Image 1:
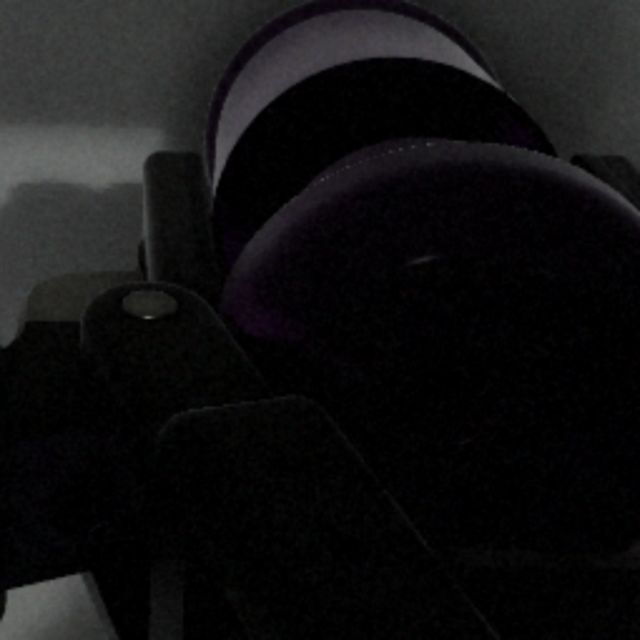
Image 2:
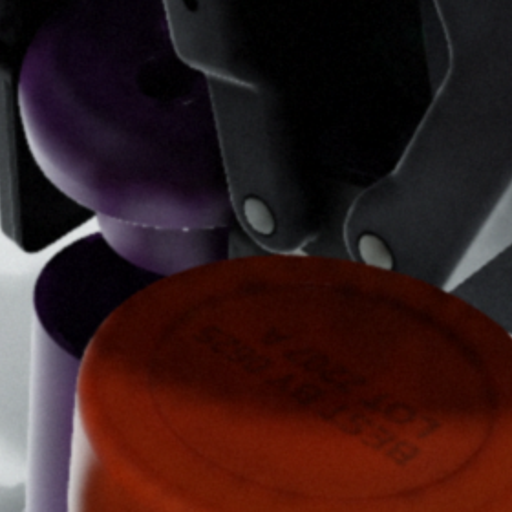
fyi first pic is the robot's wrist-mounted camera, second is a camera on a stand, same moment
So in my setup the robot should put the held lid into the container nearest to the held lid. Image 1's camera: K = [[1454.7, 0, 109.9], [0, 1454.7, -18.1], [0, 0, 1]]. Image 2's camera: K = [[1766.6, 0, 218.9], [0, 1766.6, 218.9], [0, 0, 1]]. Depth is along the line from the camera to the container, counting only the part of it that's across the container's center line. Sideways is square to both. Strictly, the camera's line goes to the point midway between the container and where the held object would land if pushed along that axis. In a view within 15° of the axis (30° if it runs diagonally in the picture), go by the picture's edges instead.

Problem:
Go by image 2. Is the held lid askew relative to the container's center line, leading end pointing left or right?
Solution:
Right
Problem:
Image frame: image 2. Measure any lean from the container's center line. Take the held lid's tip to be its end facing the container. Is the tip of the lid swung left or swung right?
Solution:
It's swung right.
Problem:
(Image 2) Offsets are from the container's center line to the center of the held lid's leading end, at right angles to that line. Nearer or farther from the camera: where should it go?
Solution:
nearer
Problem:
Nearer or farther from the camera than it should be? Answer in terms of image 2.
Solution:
farther
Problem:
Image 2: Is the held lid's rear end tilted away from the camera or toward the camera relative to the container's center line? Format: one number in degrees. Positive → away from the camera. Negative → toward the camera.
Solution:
-13.1
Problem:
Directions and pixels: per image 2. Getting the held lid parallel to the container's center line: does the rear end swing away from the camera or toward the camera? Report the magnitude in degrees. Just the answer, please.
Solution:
13.1° away
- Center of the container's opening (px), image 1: x=391, y=236
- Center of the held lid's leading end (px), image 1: x=412, y=260
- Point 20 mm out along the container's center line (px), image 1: x=412, y=288
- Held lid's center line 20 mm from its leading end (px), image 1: x=450, y=370
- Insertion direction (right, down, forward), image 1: [0.09, -0.10, 0.99]
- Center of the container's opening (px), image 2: x=177, y=298
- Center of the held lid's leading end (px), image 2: x=196, y=204
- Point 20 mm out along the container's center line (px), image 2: x=187, y=184
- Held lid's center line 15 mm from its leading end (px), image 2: x=192, y=127
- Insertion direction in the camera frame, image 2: [-0.09, 0.84, 0.53]
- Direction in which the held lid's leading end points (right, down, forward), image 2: [0.03, 0.70, 0.71]
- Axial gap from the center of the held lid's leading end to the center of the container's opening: 16 mm
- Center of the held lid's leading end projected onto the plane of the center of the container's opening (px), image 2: x=188, y=295
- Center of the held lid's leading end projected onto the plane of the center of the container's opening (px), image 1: x=395, y=221
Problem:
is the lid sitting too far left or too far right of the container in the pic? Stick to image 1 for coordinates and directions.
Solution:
too far right
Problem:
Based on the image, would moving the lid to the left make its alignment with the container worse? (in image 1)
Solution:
No
